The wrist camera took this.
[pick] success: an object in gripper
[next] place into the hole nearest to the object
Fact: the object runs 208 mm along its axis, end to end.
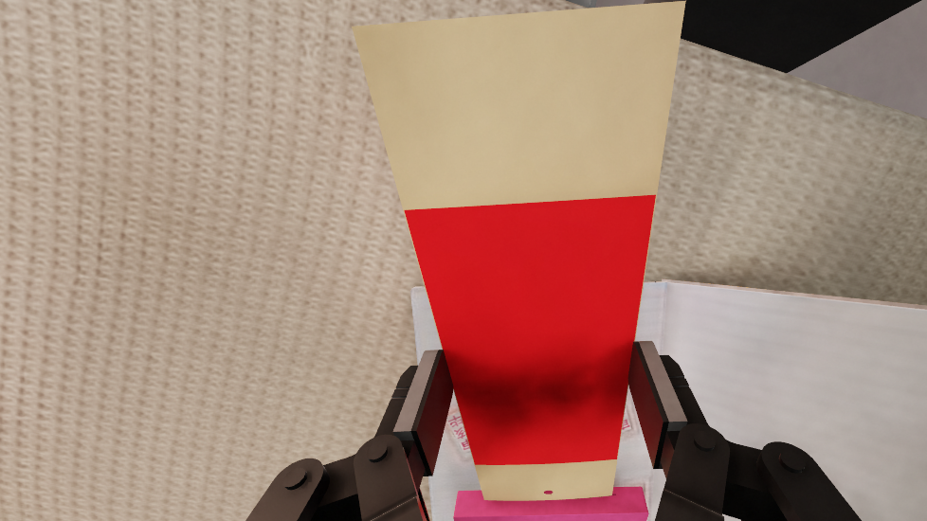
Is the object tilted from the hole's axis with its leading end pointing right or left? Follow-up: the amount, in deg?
1 degree right
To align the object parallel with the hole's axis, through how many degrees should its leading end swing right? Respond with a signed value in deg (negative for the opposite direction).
-1
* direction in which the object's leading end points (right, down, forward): [0.05, 0.81, 0.58]
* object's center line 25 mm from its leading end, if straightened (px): (547, 473)
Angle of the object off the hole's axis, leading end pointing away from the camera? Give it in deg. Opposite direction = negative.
1
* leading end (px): (547, 498)
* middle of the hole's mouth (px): (552, 497)
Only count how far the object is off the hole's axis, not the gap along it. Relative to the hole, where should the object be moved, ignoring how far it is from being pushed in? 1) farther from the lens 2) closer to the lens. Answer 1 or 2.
1
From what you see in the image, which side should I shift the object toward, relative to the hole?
The right
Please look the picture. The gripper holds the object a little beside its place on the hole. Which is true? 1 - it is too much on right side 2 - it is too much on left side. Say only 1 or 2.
2
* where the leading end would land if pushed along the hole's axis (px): (547, 501)
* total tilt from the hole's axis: 1 degree
